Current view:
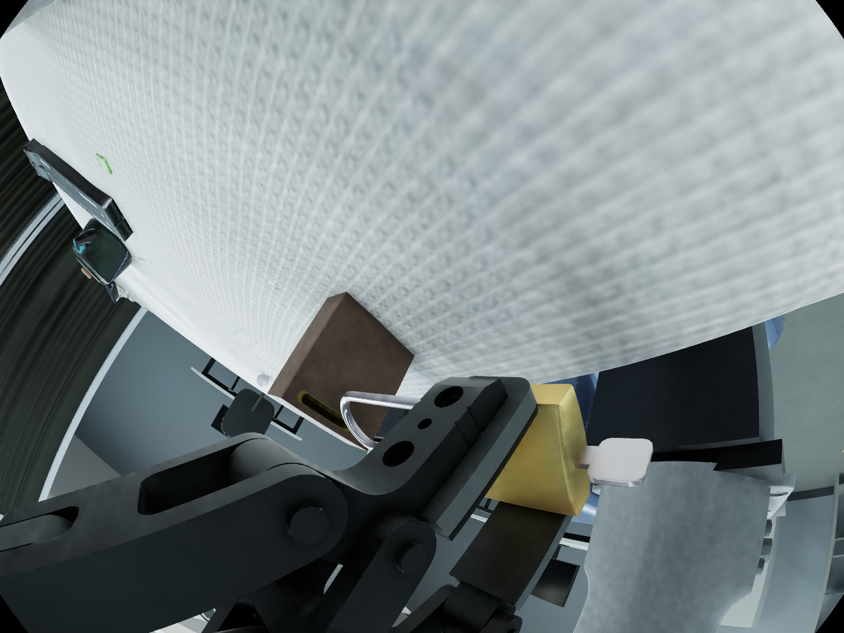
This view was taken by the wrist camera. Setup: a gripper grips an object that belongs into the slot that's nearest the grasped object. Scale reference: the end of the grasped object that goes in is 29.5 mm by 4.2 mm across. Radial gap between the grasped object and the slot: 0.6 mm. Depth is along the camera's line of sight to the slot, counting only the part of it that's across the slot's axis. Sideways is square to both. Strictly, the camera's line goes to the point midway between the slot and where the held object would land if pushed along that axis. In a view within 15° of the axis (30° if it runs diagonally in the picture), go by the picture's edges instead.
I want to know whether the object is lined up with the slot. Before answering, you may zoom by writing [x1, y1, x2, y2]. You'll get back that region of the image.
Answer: [290, 260, 620, 590]
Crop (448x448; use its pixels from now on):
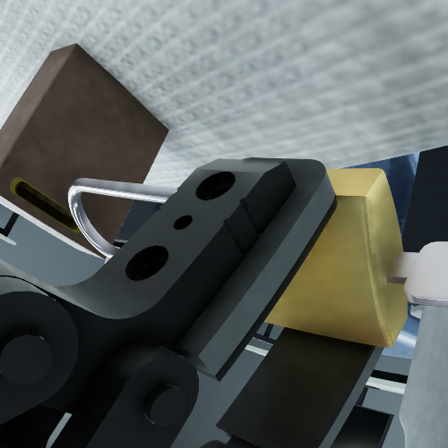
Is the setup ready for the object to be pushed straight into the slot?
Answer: Not yet. Twist the object 31° counterclockwise, as seen from its back end. Then push it straight in.
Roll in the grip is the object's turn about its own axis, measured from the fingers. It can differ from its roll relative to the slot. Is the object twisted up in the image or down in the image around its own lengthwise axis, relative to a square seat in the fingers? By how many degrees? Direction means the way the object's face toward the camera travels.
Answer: Up, 11°
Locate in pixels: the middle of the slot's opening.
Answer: (48, 206)
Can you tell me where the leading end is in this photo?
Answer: (76, 215)
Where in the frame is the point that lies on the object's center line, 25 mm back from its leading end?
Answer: (121, 225)
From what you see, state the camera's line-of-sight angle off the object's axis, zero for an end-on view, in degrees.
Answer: 32°
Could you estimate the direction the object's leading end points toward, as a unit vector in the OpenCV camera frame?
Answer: [-0.69, 0.11, 0.71]
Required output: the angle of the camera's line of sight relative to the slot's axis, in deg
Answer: 27°
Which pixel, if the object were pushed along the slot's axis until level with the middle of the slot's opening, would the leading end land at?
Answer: (48, 207)
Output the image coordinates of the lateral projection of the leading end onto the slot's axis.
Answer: (76, 214)
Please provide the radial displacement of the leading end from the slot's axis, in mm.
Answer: 0 mm
